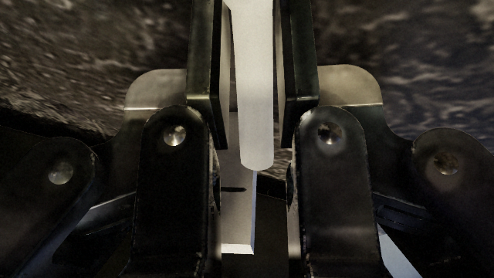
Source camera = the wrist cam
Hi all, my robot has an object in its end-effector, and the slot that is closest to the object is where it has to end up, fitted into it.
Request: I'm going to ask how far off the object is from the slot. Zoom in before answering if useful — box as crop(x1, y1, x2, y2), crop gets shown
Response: crop(170, 80, 330, 240)
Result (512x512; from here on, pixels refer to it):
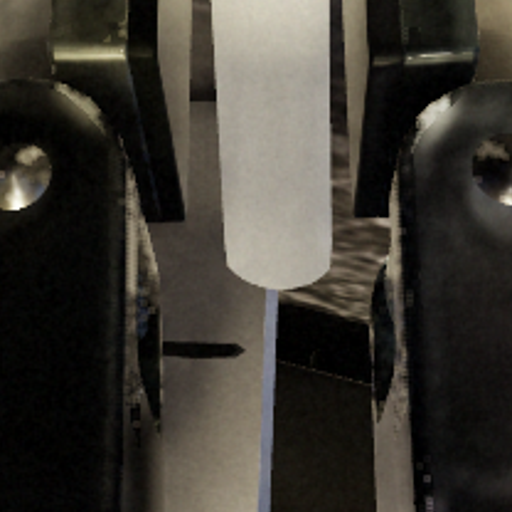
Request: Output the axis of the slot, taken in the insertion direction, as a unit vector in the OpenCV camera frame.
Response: [0.06, 0.40, 0.92]
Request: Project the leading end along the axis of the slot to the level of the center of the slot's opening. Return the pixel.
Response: (289,371)
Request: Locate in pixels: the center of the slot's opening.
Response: (196,350)
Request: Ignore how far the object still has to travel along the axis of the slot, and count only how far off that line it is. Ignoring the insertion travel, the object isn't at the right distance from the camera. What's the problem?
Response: It's too close to the camera.
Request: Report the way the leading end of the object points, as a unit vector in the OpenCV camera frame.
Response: [0.06, 0.52, 0.85]
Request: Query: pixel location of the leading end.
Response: (280,284)
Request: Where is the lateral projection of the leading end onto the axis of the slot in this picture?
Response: (163,259)
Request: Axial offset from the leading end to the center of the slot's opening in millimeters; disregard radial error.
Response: 43.0 mm
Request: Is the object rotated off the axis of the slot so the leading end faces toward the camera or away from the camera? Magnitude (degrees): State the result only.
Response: Toward, 8 degrees
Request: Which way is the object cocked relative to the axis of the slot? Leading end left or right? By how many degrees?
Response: Left, 2 degrees
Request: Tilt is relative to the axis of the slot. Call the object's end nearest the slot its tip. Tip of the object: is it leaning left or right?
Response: Left.
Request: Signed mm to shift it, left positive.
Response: 13.7 mm
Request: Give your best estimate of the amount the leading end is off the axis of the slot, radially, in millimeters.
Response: 15.4 mm
